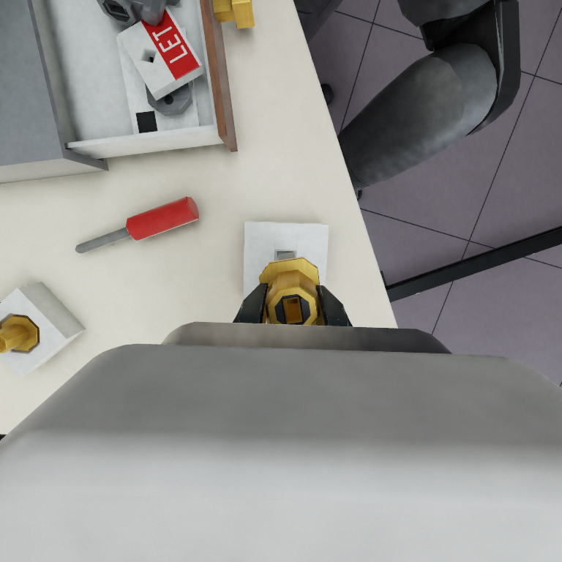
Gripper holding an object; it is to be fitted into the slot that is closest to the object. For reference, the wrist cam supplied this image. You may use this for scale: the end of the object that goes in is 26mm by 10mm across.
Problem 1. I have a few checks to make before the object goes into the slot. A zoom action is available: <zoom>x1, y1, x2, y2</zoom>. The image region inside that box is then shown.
<zoom>230, 220, 370, 360</zoom>
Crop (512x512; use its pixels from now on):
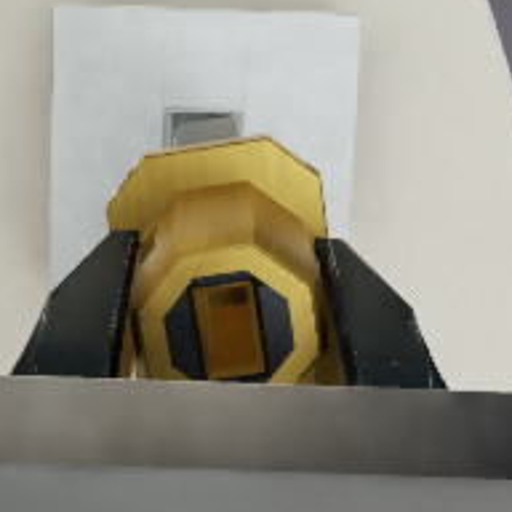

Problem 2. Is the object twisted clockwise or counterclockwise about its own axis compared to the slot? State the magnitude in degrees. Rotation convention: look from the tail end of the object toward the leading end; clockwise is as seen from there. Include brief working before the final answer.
Across its leading end, its midline runs from (187, 203) to (249, 194)
Matched to the slot, that would run from (187, 198) to (250, 199)
So it's rolled about 11° counterclockwise
So: 11 deg counterclockwise

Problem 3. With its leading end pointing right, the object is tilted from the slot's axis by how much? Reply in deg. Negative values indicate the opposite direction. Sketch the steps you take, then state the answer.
Leading end at (218, 198)
50 mm back along its center line: (227, 310)
If it were straight, that would be at (226, 273)
The difference has a component of 1.4 px right
At about 8.59 px/mm, that's 1.4 / 8.59 = 0.2 mm
Its tail end leans asin(0.2 / 50) = 0° that way
So: 0

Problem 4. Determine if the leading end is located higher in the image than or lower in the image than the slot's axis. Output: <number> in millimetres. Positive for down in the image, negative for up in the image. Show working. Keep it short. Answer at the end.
Leading end at (218, 198), slot at (201, 191)
Gap along the axis ≈ 31.1 mm
Pushed straight in, it lands at (215, 169)
Its miss has a component of 21.4 px up in the image
Scale that way ≈ 5.37 px/mm
Offset = 21.4 / 5.37 = 4.0 mm
So: -4.0

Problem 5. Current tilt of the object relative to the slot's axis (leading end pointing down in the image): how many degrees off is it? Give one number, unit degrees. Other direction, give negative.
-5

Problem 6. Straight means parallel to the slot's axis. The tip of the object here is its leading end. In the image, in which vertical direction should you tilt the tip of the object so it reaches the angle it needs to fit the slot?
Down

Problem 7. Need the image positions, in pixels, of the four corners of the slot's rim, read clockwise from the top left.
(165, 108), (241, 111), (235, 271), (161, 269)

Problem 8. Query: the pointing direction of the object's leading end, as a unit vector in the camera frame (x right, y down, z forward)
[0.01, -0.28, 0.96]

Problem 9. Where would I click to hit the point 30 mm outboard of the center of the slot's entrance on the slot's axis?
(201, 222)
